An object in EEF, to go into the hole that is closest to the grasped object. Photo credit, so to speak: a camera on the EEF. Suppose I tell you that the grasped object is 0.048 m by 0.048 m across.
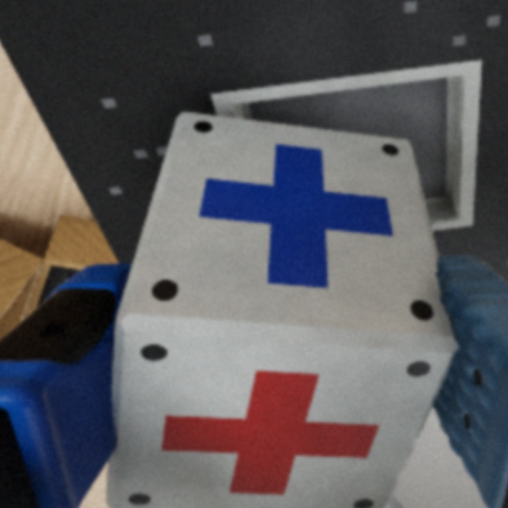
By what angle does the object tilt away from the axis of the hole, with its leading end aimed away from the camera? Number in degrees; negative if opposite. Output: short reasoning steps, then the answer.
If it were straight, the object would be seen about 52° from end-on
It's seen about 44° from end-on
Its back end leans 52 - 44 = 8° closer to the camera, so its leading end points farther from the camera
=> 8
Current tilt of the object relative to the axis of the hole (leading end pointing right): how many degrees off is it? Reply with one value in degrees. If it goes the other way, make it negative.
1
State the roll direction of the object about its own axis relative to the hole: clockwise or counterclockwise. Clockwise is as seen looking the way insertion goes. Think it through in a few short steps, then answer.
Across its leading end, its midline runs from (169, 197) to (385, 219)
Matched to the hole, that would run from (172, 222) to (388, 195)
So it's rolled about 17° clockwise
=> clockwise
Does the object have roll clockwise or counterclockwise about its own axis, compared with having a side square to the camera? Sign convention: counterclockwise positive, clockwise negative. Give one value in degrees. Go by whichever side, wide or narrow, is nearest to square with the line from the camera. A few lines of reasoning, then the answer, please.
Across its leading end, its midline runs from (169, 197) to (385, 219)
Square to the camera, that would run from (169, 207) to (388, 210)
So it's rolled about 7° clockwise
=> -7
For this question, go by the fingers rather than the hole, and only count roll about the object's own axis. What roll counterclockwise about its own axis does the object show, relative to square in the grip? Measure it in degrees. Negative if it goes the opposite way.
-9
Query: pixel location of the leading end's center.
(280, 208)
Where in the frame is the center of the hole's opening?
(357, 167)
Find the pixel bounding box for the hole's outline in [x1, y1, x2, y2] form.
[233, 76, 462, 243]
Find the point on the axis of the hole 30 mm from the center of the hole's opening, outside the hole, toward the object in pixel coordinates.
(372, 282)
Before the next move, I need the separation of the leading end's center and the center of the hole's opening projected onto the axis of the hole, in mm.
11.5 mm
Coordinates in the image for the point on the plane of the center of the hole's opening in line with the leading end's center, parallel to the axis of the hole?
(280, 168)
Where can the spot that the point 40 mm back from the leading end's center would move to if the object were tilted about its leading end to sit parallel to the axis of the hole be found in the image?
(281, 403)
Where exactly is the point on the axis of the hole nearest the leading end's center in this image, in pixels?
(362, 207)
